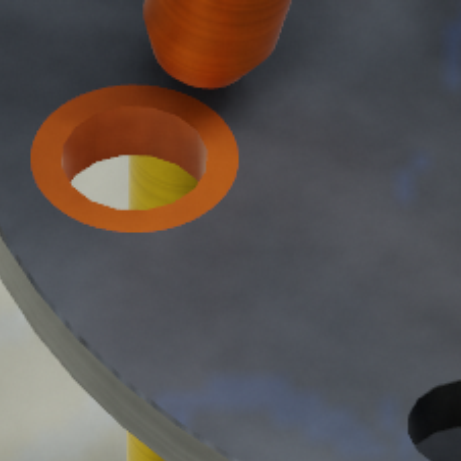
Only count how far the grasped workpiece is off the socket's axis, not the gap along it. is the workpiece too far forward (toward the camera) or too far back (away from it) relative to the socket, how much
too far back, 8.6 mm
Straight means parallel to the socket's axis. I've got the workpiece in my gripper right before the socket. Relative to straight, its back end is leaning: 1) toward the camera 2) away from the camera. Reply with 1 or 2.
1
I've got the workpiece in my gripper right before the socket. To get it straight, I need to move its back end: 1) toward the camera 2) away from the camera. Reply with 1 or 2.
2
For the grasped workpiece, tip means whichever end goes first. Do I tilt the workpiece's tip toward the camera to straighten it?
Yes.
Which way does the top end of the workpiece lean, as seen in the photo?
Right
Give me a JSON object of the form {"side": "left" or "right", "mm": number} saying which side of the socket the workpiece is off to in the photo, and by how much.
{"side": "right", "mm": 5.5}
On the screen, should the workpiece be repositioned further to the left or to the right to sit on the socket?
It should be repositioned further to the left.
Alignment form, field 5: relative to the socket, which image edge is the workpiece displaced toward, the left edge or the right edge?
Right edge
